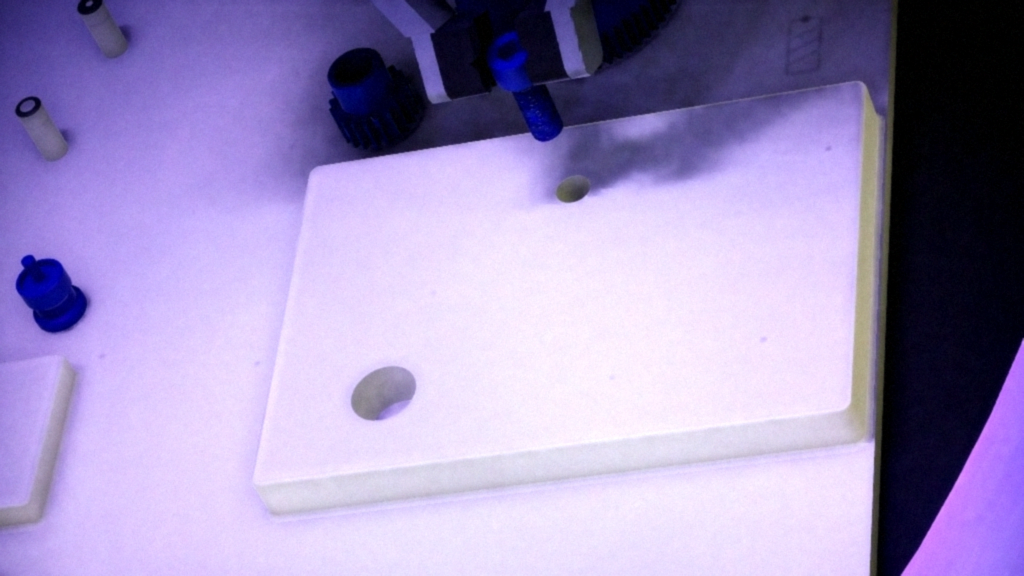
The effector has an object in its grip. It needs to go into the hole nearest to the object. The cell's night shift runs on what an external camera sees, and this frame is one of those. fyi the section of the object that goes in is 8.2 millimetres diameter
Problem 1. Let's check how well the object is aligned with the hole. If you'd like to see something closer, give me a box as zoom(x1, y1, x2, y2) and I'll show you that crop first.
zoom(500, 10, 780, 290)
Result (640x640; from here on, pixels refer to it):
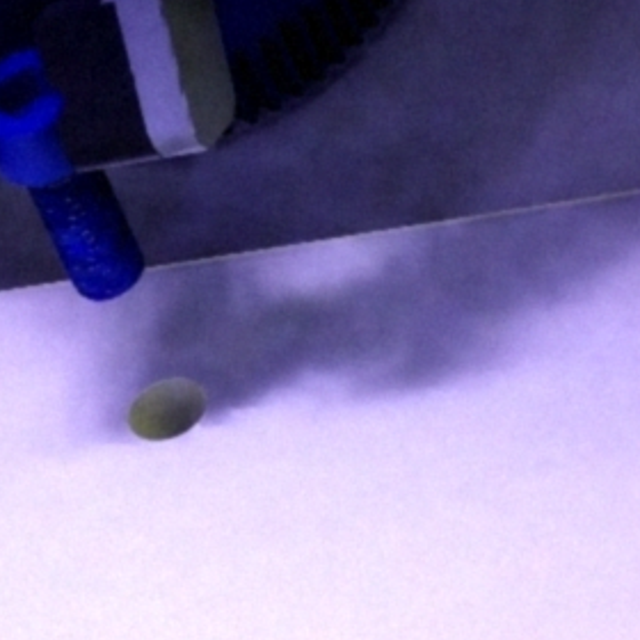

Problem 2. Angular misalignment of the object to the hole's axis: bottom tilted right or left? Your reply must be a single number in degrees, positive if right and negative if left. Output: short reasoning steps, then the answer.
Bottom at (109, 272)
20 mm back along its center line: (48, 146)
If it were straight, that would be at (50, 145)
The difference has a component of 2.4 px left
At about 9.45 px/mm, that's 2.4 / 9.45 = 0.3 mm
Its upper end leans asin(0.3 / 20) = 1° that way, so its bottom points right
So: 1

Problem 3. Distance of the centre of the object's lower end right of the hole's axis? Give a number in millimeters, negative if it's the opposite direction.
0.6

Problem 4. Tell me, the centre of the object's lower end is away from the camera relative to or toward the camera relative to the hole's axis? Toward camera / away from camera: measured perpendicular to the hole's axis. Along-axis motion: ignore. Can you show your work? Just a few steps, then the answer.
Bottom at (109, 272), hole at (167, 408)
Gap along the axis ≈ 24.9 mm
Pushed straight in, it lands at (180, 425)
Its miss has a component of 20.5 px toward the camera
Scale that way ≈ 6.24 px/mm
Offset = 20.5 / 6.24 = 3.3 mm
So: toward

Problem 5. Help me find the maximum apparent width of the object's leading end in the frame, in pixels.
76 px

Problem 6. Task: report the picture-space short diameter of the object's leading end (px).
51 px

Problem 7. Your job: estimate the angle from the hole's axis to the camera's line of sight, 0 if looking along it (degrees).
47 deg

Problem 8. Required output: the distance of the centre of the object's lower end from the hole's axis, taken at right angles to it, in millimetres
3.3 mm
